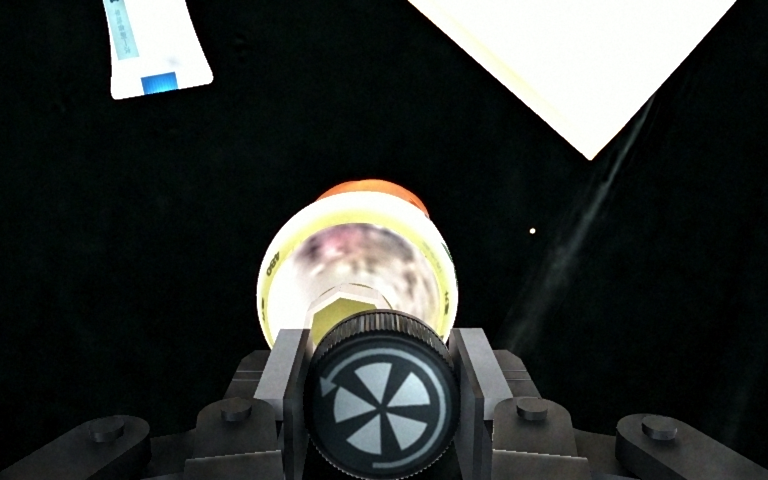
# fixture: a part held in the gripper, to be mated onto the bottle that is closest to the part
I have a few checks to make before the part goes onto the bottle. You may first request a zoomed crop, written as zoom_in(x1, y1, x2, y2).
zoom_in(200, 180, 500, 480)
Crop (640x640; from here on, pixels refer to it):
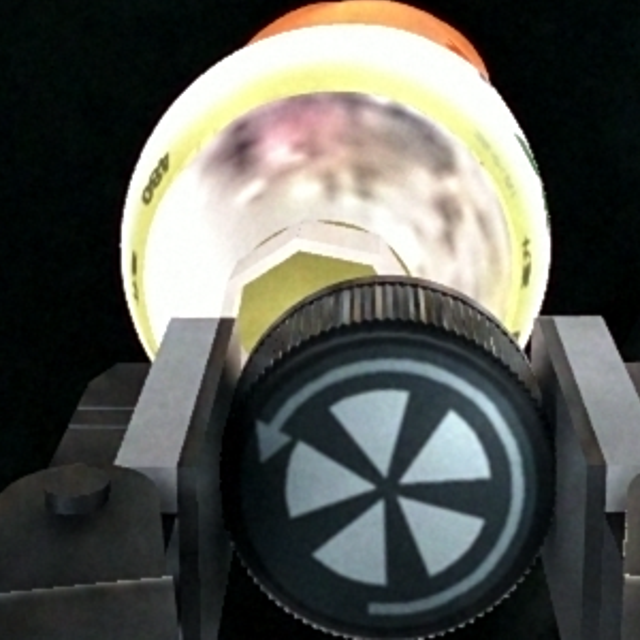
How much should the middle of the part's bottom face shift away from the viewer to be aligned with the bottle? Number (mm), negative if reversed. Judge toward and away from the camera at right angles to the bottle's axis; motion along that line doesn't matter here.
-0.5
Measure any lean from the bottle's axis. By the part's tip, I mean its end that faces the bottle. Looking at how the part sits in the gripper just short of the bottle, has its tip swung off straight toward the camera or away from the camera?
Its tip has swung 2° toward the camera.
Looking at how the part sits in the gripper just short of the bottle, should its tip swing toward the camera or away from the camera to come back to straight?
Its tip should swing 2° away from the camera.
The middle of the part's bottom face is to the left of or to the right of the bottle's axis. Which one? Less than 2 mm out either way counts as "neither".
Right
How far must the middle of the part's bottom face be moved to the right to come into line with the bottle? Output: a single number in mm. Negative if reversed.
-8.5
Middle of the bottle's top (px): (317, 343)
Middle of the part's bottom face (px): (387, 425)
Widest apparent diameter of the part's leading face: 311 px
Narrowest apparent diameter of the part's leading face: 295 px
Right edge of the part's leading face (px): (541, 441)
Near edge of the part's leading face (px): (404, 274)
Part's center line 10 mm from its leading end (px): (387, 462)
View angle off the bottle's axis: 15°
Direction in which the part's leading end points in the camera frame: [-0.01, -0.16, 0.99]
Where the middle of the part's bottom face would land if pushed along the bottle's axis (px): (388, 355)
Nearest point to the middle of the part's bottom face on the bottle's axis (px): (304, 411)
